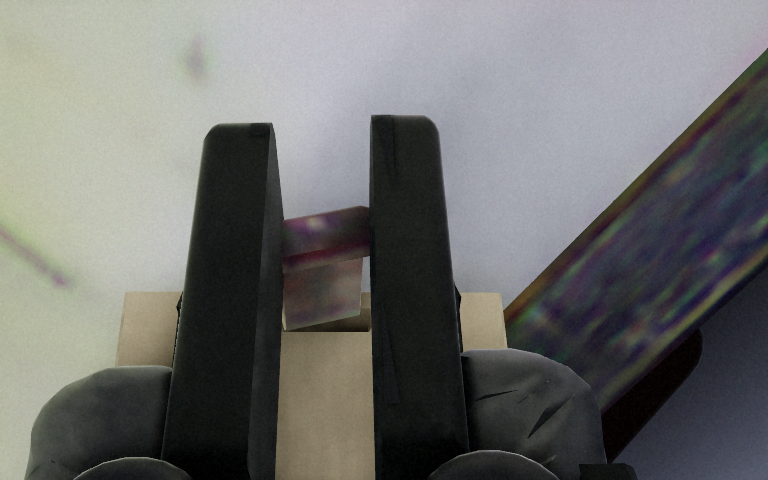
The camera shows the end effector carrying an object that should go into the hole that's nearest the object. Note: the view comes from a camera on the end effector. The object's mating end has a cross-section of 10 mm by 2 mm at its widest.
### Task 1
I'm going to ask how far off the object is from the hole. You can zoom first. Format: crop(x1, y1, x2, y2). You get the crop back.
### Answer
crop(230, 190, 390, 350)
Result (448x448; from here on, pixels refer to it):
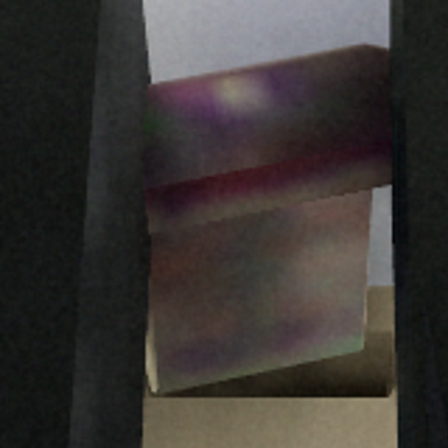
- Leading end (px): (255, 357)
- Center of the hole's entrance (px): (270, 364)
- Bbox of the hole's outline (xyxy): [145, 331, 395, 397]
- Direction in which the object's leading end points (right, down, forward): [-0.05, 0.58, 0.81]
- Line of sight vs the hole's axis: 28.1°
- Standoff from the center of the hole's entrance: 1 mm
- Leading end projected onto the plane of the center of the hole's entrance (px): (255, 367)
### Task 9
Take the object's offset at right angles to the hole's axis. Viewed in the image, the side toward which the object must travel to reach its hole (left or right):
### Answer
Right
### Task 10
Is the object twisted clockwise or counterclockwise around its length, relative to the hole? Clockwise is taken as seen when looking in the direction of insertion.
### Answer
Counterclockwise
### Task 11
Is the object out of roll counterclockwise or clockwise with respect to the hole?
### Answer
Counterclockwise
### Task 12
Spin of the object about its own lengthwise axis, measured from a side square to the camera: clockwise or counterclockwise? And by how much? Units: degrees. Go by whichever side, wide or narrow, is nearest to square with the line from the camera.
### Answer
Counterclockwise, 12.9°
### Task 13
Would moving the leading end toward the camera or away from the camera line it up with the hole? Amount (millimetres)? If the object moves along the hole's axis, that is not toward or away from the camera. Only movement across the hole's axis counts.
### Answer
0 mm
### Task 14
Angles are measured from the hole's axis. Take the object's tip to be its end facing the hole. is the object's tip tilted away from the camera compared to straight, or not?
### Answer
no
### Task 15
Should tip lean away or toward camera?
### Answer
away
